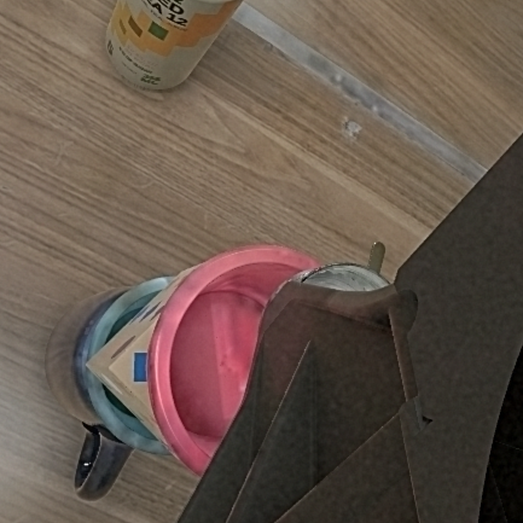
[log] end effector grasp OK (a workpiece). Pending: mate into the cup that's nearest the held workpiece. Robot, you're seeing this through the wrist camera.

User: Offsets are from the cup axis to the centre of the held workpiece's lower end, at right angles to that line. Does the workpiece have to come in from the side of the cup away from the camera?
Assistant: Yes

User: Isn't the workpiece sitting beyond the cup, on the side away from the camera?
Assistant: Yes

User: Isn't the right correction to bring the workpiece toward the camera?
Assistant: Yes

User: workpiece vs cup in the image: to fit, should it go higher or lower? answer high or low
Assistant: low
